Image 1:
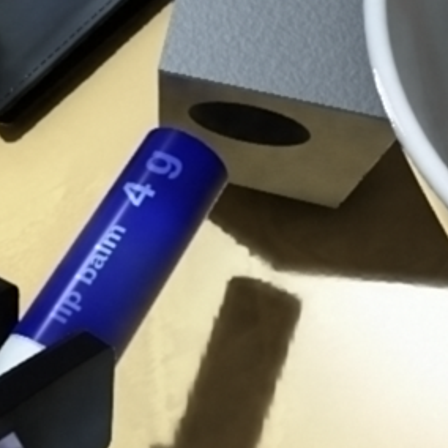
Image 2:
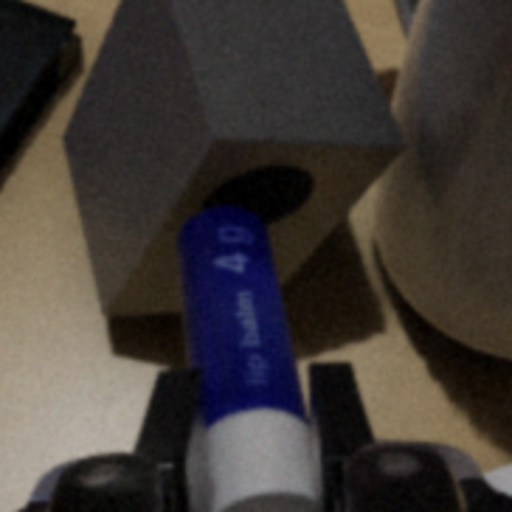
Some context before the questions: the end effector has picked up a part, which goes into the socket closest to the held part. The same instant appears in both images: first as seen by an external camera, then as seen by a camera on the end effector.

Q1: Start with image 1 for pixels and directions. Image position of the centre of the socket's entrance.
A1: [248, 124]
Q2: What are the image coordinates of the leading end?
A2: [187, 157]
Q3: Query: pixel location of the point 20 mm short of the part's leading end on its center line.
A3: [139, 231]
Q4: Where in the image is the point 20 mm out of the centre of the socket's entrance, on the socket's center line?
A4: [228, 218]
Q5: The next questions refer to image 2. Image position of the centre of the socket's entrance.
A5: [258, 199]
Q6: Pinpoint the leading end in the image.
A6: [222, 241]
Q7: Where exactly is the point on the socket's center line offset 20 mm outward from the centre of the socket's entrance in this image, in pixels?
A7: [285, 281]
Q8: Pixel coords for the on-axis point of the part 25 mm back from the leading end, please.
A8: [235, 328]
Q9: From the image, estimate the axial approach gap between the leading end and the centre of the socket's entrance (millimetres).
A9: 9.3
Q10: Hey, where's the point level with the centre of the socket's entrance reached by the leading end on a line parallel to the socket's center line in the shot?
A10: [210, 203]
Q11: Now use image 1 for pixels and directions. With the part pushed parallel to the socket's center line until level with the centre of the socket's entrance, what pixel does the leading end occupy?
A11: [196, 116]
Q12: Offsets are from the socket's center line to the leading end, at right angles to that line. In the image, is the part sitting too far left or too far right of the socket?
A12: Left
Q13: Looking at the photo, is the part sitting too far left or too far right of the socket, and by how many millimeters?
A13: Too far left, 10.5 mm
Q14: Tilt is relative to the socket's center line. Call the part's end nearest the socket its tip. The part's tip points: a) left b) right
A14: b
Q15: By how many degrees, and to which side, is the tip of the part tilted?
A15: 16° to the right
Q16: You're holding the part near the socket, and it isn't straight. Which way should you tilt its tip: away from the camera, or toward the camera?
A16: toward
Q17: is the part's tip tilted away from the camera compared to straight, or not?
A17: yes
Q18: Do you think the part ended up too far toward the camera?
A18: No
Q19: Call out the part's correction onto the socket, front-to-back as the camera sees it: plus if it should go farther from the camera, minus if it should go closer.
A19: -1.8 mm
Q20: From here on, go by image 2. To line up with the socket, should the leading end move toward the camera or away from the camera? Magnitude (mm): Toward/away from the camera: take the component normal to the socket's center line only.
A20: 4.3 mm away
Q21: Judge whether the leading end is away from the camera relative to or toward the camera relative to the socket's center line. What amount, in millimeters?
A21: 4.3 mm toward
